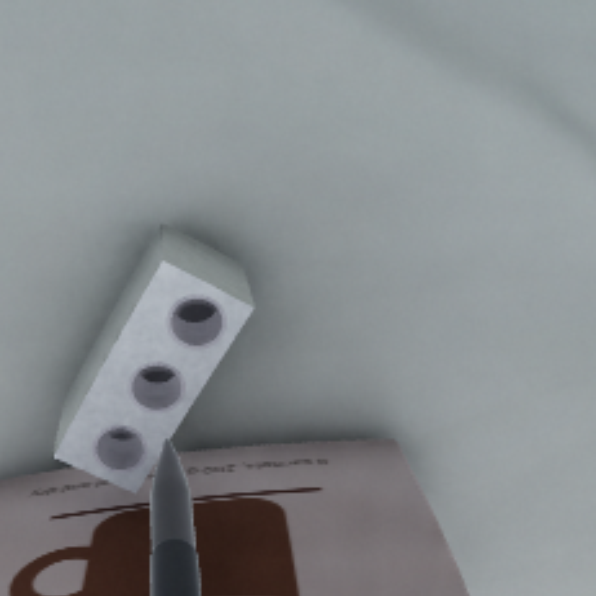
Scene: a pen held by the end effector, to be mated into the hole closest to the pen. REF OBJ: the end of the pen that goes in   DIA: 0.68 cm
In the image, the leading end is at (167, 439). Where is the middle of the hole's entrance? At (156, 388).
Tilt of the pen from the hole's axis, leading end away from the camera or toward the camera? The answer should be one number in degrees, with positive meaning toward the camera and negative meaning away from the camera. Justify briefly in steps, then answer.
If it were straight, the pen would be seen about 28° from end-on
It's seen about 31° from end-on
Its tail end leans 31 - 28 = 3° away from the camera, so its leading end points toward the camera
=> 3

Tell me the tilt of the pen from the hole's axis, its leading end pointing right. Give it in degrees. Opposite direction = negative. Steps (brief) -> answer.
Leading end at (167, 439)
30 mm back along its center line: (171, 519)
If it were straight, that would be at (167, 511)
The difference has a component of 4.0 px right
At about 5.21 px/mm, that's 4.0 / 5.21 = 0.8 mm
Its tail end leans asin(0.8 / 30) = 2° that way, so its leading end points left
=> -2

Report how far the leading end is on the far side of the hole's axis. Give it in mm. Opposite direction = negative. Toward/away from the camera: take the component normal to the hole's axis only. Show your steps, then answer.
Leading end at (167, 439), hole at (156, 388)
Gap along the axis ≈ 21.7 mm
Pushed straight in, it lands at (167, 398)
Its miss has a component of 10.3 px away from the camera
Scale that way ≈ 3.69 px/mm
Offset = 10.3 / 3.69 = 2.8 mm
=> 2.8
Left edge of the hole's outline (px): (131, 387)
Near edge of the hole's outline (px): (156, 365)
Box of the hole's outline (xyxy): [131, 365, 181, 409]
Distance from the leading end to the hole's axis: 3.8 mm
